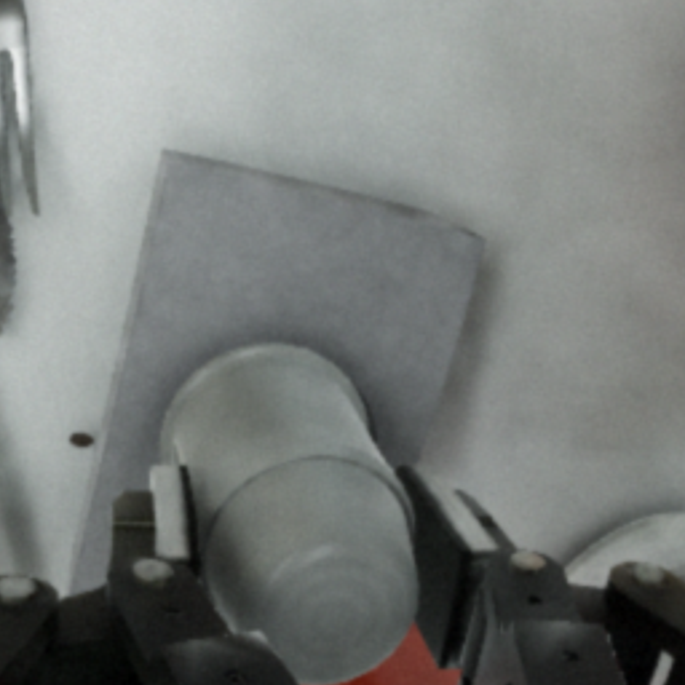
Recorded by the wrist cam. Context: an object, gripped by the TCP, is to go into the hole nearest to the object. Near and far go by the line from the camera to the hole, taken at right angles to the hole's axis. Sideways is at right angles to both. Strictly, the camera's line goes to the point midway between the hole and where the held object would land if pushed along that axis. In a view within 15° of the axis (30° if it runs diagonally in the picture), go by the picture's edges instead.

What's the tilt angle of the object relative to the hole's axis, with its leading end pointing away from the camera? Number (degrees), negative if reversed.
0
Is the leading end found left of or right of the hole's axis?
left
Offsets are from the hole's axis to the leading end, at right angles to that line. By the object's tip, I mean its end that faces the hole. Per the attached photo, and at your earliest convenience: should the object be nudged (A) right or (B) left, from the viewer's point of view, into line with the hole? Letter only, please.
A
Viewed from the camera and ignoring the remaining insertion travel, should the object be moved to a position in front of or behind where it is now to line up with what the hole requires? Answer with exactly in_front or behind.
behind
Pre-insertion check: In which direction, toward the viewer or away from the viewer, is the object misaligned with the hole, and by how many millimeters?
Toward the viewer, 4.4 mm
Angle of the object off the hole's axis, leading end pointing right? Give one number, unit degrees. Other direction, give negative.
-2
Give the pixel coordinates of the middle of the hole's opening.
(273, 452)
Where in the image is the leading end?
(264, 443)
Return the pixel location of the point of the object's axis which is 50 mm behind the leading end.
(307, 553)
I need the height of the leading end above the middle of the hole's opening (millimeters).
3.2 mm
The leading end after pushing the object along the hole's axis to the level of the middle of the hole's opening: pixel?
(262, 437)
